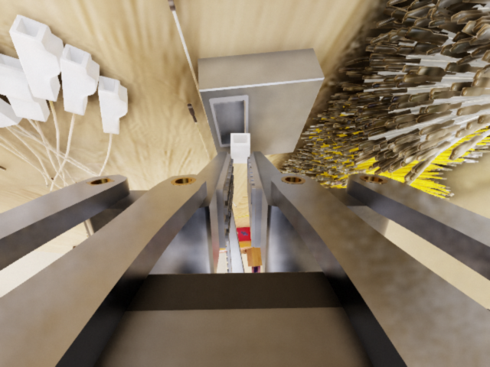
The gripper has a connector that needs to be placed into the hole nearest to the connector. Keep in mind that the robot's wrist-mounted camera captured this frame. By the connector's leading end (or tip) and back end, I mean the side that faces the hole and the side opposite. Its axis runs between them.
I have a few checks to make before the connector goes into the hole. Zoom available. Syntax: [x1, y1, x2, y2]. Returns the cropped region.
[180, 90, 300, 210]
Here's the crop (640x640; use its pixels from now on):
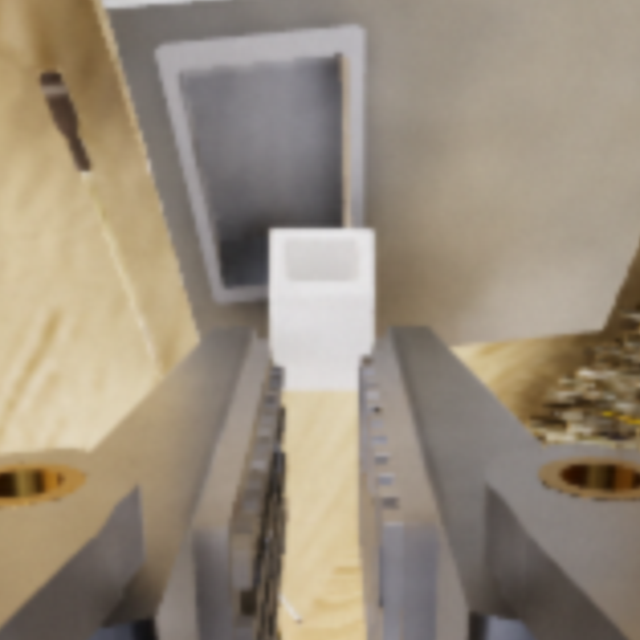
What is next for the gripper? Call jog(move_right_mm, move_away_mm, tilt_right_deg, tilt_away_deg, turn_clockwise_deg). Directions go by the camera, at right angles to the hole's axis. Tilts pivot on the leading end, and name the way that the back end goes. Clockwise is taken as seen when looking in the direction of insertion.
jog(-3.2, -13.7, 6, -8, -2)
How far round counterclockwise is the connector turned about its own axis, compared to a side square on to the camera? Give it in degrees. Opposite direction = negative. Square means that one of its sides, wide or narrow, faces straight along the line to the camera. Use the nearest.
0
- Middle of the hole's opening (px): (277, 188)
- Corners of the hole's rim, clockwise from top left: (175, 70), (349, 53), (351, 275), (223, 288)
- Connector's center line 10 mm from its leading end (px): (321, 376)
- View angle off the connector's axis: 65°
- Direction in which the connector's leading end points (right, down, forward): [-0.01, -0.97, 0.24]
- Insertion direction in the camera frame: [-0.12, -0.92, 0.38]
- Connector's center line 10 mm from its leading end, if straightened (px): (332, 370)
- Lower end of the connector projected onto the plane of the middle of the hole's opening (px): (318, 268)
